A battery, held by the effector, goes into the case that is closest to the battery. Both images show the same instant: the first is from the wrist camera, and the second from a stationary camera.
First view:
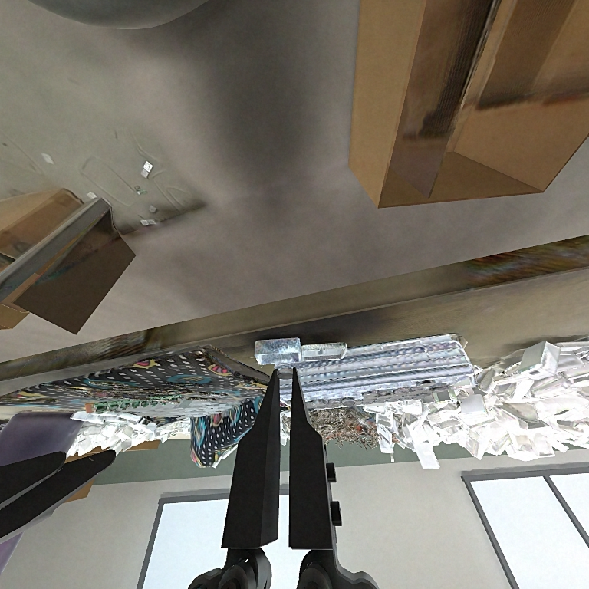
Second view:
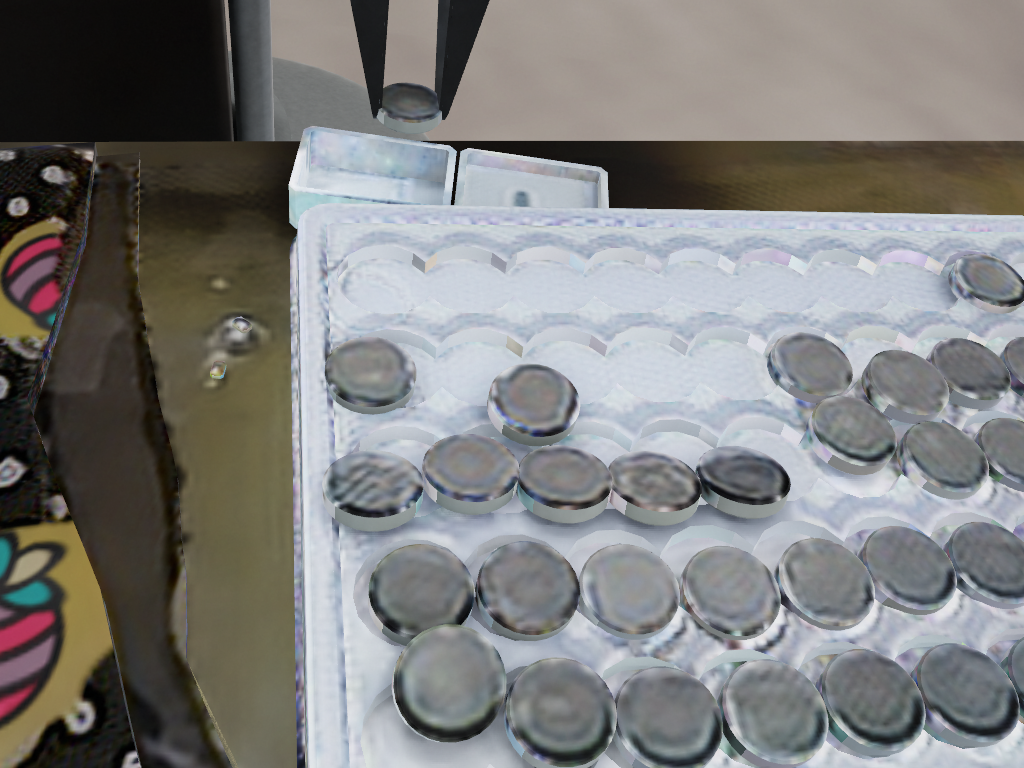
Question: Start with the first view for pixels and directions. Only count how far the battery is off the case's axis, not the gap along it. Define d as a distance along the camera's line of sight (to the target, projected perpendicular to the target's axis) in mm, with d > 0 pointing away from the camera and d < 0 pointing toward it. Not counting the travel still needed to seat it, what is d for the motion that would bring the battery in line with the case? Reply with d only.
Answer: 4.2

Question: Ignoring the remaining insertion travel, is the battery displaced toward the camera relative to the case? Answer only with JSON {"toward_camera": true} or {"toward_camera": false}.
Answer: {"toward_camera": true}

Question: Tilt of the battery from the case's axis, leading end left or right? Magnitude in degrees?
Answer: 1° right

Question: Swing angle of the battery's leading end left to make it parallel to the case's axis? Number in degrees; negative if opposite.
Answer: 1

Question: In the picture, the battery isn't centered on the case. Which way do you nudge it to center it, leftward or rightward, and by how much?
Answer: Leftward, 4.4 mm

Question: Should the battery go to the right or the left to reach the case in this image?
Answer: The left

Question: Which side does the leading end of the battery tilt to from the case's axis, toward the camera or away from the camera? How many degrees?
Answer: 2° away

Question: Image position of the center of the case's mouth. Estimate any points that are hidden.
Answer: (278, 358)

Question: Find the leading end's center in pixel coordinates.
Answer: (286, 370)

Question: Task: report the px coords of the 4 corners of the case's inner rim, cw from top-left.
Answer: (256, 355), (298, 352), (299, 361), (261, 364)

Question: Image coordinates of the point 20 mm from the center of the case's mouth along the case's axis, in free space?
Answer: (279, 394)

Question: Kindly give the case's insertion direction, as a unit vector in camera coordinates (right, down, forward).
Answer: [-0.06, -0.78, 0.62]

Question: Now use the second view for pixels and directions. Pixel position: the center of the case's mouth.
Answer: (375, 167)

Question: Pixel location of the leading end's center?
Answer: (408, 116)

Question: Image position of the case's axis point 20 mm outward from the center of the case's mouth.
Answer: (381, 68)

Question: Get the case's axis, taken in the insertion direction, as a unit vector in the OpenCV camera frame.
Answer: [-0.15, 0.63, 0.76]

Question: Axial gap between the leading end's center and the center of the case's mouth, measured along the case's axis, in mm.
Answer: 8.7 mm

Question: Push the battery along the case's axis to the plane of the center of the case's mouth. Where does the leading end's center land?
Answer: (404, 157)

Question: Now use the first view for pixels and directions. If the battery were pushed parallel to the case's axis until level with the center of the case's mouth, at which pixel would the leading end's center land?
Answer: (286, 355)

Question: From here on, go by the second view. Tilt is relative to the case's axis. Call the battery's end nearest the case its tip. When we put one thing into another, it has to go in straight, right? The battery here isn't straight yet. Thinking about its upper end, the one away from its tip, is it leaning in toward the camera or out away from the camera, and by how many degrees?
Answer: Out away from the camera, 2 degrees.

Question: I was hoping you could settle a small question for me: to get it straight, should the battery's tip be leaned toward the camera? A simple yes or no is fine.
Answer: No

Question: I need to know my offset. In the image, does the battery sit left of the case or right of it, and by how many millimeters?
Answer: Right of it, 4.9 mm

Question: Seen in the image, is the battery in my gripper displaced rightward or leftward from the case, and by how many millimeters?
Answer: Rightward, 4.9 mm
